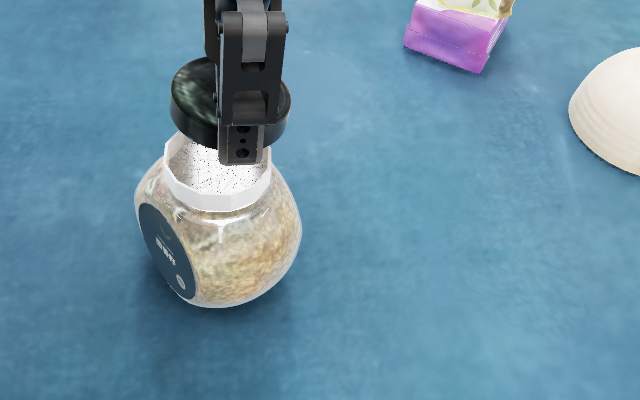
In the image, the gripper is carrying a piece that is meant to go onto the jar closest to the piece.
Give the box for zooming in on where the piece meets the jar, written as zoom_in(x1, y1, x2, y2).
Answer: zoom_in(100, 0, 340, 240)
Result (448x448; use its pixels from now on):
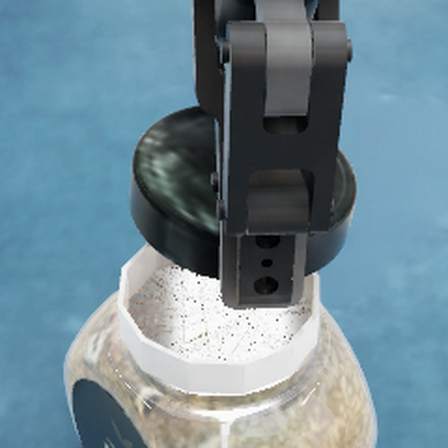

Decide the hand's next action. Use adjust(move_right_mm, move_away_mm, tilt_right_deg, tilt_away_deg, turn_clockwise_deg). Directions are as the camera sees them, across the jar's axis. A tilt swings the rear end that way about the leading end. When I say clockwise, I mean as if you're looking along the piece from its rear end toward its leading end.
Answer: adjust(-5.4, -26.7, -6, -2, 0)
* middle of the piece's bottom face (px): (240, 210)
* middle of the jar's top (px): (219, 290)
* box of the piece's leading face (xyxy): [129, 142, 348, 285]
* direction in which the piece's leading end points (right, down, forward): [-0.21, 0.69, 0.70]
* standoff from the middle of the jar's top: 6 mm
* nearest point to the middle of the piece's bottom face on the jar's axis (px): (220, 275)
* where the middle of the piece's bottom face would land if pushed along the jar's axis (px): (240, 225)
